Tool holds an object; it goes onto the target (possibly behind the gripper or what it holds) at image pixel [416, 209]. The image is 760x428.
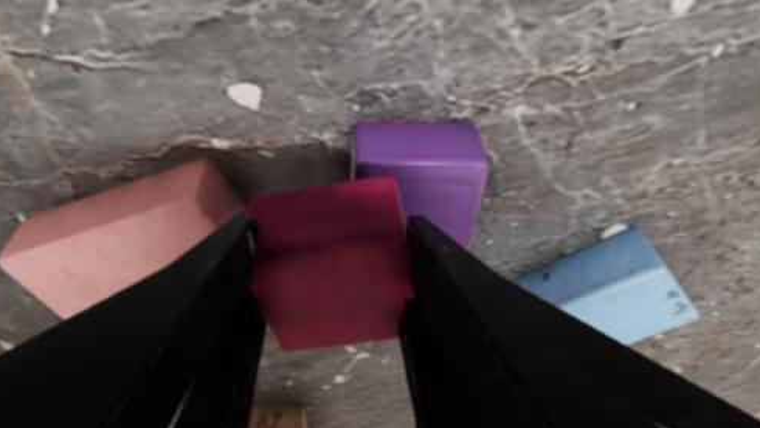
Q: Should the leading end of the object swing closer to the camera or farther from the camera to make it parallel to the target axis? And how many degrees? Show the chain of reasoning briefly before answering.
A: If it were straight, the object would be seen about 50° from end-on
It's seen about 48° from end-on
Its rear end leans 50 - 48 = 2° closer to the camera, so its leading end points farther from the camera
Final answer: 2° closer
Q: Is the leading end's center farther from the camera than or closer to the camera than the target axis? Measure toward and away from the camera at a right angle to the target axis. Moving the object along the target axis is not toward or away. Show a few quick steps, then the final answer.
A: Leading end at (336, 235), target at (416, 209)
Gap along the axis ≈ 10.1 mm
Pushed straight on, it lands at (336, 200)
Its miss has a component of 15.3 px closer to the camera
Scale that way ≈ 3.02 px/mm
Offset = 15.3 / 3.02 = 5.1 mm
Final answer: Closer
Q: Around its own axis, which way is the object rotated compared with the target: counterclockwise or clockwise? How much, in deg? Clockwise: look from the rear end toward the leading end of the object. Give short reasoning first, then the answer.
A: Across its leading end, its midline runs from (269, 245) to (405, 225)
Matched to the target, that would run from (266, 234) to (406, 236)
So it's rolled about 13° counterclockwise
Final answer: 13° counterclockwise
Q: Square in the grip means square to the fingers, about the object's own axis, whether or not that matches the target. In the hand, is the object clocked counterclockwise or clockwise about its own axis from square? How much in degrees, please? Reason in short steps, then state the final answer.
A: Across its leading end, its midline runs from (269, 245) to (405, 225)
Square in the fingers, that would run from (266, 235) to (406, 235)
So it's rolled about 12° counterclockwise
Final answer: 12° counterclockwise
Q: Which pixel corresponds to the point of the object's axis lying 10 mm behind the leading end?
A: (336, 275)
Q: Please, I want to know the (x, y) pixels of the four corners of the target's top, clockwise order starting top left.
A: (355, 161), (492, 163), (470, 251), (350, 249)
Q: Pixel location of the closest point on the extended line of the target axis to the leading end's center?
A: (423, 244)
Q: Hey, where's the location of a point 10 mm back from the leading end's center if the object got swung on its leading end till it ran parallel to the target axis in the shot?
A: (336, 277)
